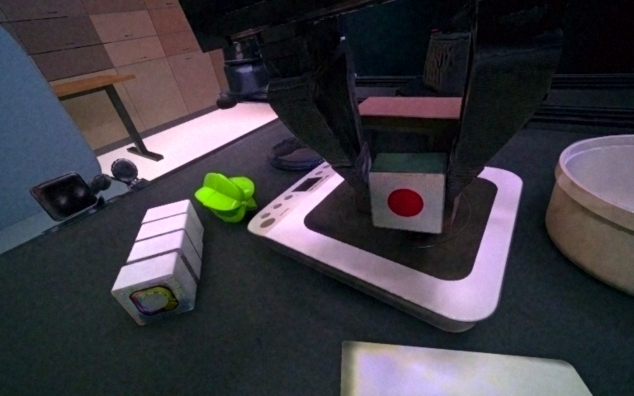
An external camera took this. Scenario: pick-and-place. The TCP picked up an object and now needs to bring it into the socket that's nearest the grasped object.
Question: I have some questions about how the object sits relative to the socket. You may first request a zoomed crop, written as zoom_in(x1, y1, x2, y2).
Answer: zoom_in(330, 90, 510, 270)
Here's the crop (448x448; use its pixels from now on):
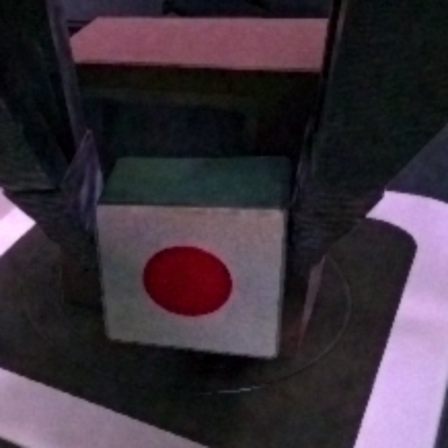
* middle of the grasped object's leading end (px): (200, 229)
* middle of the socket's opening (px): (156, 178)
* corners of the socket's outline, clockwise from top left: (79, 96), (246, 107), (233, 259), (86, 233)
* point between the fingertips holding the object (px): (194, 262)
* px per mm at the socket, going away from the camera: 3.6
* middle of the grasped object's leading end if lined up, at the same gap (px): (150, 186)
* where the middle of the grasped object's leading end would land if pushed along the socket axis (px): (205, 220)
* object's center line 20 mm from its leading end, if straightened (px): (173, 274)
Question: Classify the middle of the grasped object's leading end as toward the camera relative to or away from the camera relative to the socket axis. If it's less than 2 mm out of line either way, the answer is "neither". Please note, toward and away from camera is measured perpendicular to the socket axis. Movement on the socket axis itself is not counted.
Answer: away
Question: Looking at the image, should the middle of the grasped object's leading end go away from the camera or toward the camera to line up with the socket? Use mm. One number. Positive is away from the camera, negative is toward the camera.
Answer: -3.0
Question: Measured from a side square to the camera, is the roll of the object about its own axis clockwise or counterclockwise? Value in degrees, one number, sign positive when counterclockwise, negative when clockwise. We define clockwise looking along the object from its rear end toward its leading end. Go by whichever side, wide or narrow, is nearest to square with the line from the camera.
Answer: 12
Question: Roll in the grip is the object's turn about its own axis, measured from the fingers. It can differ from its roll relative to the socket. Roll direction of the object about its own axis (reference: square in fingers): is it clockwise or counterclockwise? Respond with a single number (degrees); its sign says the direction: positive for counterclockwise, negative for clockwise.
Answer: -1
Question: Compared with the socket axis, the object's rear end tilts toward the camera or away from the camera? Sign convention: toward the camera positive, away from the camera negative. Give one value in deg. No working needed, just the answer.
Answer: 3
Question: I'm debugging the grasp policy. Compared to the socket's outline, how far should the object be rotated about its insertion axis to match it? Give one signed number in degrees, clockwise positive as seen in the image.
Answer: 3°
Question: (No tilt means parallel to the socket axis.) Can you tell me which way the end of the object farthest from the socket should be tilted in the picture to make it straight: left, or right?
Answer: Left
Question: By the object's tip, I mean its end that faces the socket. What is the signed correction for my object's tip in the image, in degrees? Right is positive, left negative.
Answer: 8°
